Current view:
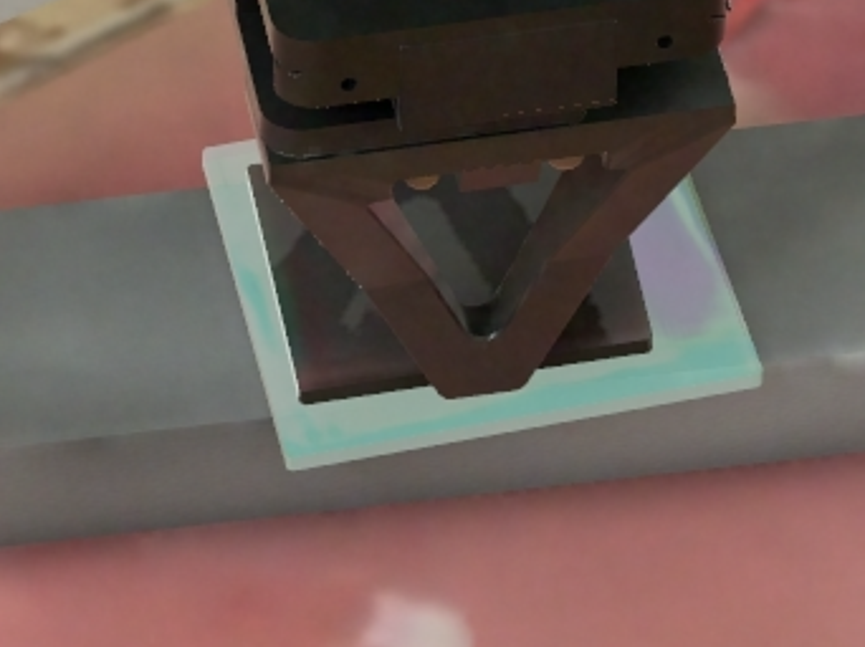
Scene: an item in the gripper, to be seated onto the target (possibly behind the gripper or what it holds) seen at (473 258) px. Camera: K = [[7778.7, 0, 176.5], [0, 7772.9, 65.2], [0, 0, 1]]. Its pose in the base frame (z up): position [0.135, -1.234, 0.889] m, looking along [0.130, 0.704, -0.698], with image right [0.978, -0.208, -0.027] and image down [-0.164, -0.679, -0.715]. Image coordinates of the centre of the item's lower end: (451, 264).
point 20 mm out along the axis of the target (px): (473, 167)
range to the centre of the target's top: 120.5 cm
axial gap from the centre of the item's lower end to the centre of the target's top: 11 mm
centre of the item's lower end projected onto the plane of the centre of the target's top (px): (452, 315)
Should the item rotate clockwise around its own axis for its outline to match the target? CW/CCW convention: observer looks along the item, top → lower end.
no
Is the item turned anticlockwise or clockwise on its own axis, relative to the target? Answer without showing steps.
clockwise
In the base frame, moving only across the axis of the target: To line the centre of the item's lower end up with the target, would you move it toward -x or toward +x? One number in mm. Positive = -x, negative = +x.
-6
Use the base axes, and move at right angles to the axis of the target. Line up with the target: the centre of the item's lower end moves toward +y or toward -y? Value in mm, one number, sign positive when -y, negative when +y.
-11
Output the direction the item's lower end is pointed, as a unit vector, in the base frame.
[0.00, -0.01, -1.00]
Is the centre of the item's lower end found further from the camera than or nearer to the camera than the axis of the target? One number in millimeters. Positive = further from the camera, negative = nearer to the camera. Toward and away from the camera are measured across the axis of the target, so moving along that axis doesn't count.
-12
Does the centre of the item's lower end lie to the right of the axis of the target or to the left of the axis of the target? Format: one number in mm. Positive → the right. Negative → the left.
-3
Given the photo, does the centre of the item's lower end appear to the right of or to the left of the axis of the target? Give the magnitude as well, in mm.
left, 3 mm
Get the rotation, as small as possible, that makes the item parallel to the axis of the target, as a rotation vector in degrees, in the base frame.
[0, 0, 0]
